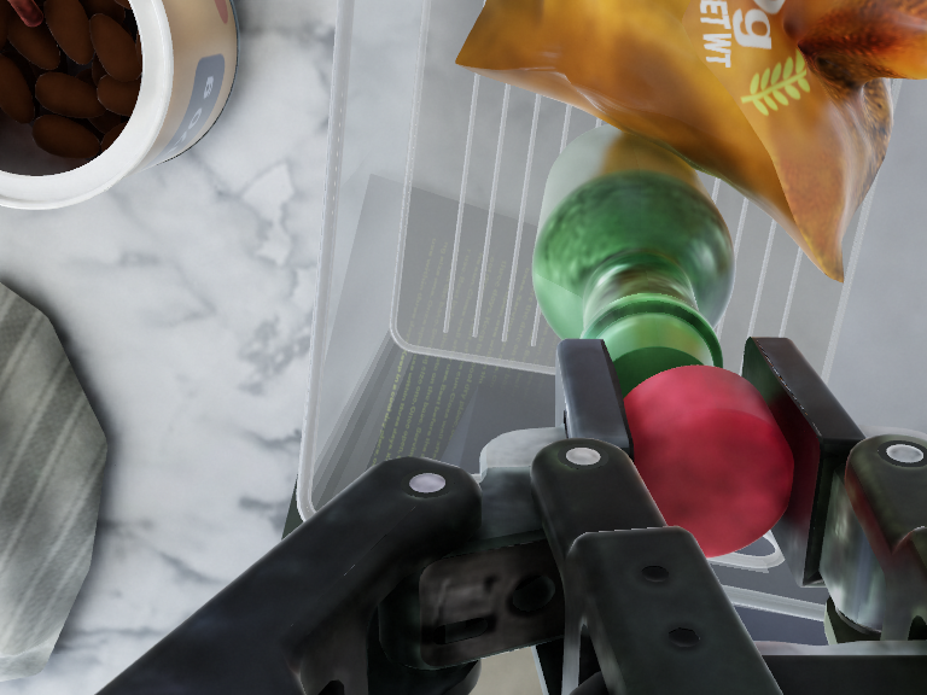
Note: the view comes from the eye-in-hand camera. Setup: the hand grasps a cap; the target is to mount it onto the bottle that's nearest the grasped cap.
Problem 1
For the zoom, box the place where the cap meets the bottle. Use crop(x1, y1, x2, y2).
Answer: crop(550, 230, 910, 590)
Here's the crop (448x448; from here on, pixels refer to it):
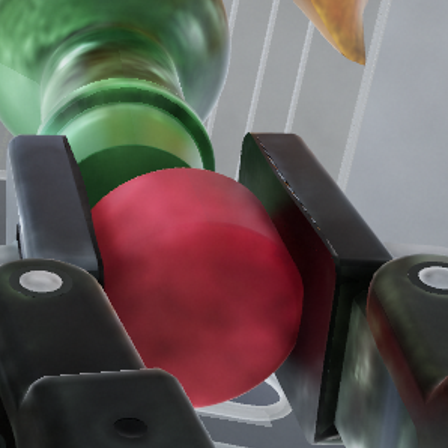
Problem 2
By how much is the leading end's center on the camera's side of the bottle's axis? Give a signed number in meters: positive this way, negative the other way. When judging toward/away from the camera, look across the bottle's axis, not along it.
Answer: +0.001
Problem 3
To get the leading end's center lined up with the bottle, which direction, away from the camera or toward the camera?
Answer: Away
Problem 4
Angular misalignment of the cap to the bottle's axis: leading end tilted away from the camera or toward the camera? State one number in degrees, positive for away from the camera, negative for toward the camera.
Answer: -9
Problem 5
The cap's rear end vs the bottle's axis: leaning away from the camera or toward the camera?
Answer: Away
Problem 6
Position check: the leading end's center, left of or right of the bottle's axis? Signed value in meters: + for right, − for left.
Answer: +0.004
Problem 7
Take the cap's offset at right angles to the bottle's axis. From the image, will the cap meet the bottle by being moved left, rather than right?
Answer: Yes
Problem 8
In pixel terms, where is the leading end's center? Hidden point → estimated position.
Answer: [171, 257]
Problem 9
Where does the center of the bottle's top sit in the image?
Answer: [130, 222]
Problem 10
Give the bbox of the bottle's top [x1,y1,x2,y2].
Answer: [47, 145, 214, 297]
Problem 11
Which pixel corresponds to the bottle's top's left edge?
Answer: [48, 237]
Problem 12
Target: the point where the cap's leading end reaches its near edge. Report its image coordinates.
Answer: [155, 168]
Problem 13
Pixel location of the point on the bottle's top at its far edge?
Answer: [145, 297]
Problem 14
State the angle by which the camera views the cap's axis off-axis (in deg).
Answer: 33°
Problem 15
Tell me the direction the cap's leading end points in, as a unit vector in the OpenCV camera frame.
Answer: [-0.02, -0.44, 0.90]
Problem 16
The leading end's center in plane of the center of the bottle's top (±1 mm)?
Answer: No
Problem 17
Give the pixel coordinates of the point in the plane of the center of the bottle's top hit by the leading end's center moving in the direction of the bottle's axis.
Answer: [159, 208]
